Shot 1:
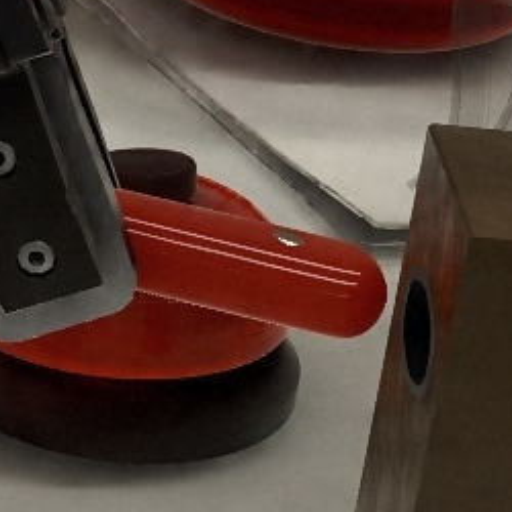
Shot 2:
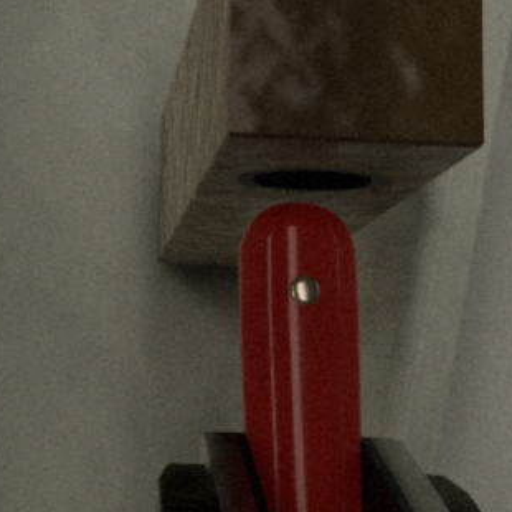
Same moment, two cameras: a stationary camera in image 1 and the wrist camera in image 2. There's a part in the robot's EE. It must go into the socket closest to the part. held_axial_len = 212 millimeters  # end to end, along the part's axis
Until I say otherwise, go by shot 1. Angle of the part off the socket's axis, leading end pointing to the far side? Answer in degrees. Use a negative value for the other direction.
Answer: +5
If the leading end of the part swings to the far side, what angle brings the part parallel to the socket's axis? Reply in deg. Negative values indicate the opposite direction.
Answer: -5
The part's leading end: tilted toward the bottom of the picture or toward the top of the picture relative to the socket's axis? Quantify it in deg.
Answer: down, 8°
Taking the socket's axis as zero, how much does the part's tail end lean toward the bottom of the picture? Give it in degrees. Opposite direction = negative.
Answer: -8
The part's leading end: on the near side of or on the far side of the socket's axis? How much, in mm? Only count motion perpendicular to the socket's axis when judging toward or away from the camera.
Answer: far side, 1.4 mm
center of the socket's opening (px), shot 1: (416, 331)
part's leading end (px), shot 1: (384, 299)
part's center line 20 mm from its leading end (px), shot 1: (245, 266)
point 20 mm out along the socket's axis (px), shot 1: (272, 320)
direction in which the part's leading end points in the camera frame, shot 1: [0.91, 0.22, 0.34]
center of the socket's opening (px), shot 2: (311, 180)
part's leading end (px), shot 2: (295, 204)
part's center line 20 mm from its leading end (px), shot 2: (299, 328)
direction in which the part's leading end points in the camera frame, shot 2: [0.04, -0.95, 0.31]
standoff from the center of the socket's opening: 4.6 mm
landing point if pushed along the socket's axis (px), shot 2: (295, 175)
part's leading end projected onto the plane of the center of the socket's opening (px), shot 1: (417, 302)
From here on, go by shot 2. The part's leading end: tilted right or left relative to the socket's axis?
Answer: left
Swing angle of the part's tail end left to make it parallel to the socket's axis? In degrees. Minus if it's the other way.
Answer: +2
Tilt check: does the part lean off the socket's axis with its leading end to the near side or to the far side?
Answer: far side
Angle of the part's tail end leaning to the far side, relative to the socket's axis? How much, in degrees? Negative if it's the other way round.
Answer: -9
